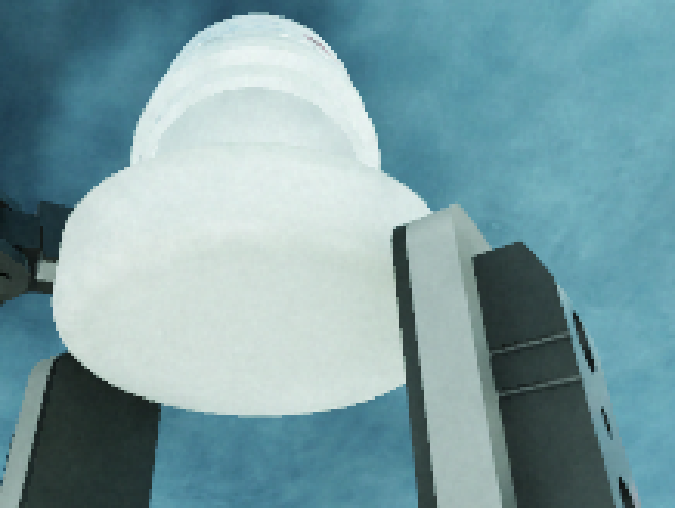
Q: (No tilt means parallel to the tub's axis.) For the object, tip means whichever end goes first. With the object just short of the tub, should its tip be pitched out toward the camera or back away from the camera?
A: Back away from the camera
